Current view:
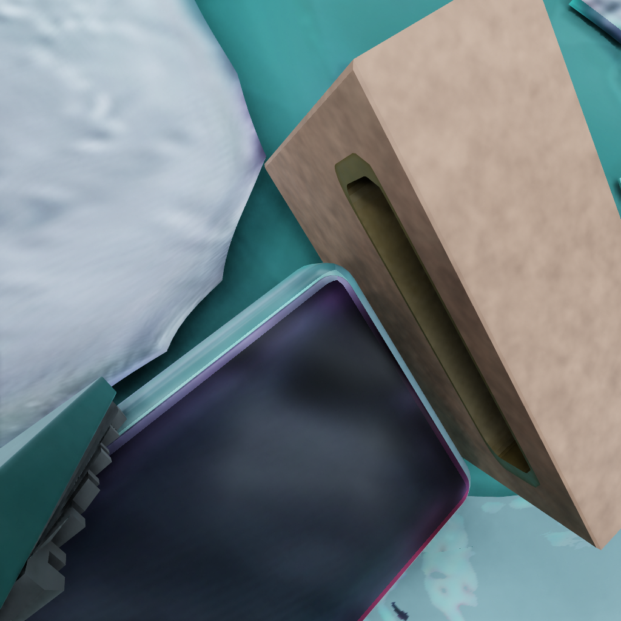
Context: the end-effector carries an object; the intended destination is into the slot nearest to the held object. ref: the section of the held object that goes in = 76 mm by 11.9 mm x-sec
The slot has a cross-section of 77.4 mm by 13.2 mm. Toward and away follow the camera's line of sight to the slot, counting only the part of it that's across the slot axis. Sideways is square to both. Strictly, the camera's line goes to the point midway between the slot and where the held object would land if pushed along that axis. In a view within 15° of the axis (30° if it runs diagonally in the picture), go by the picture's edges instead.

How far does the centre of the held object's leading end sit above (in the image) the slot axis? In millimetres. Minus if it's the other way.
-1
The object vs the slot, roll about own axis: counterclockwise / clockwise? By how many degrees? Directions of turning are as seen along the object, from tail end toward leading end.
1 degree clockwise
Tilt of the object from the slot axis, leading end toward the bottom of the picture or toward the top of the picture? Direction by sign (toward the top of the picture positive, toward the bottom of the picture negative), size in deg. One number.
4
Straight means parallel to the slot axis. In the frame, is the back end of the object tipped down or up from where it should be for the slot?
down
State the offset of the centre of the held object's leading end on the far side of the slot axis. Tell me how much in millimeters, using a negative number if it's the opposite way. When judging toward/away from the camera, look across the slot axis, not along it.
16
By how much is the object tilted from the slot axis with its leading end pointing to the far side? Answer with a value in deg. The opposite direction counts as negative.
4
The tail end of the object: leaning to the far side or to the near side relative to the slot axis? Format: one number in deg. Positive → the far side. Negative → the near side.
-4
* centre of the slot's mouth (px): [443, 340]
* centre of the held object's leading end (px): [406, 376]
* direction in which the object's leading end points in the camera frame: [0.75, -0.60, 0.29]
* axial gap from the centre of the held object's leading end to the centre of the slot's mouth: 7 mm
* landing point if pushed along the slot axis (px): [426, 360]
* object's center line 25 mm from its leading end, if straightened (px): [329, 441]
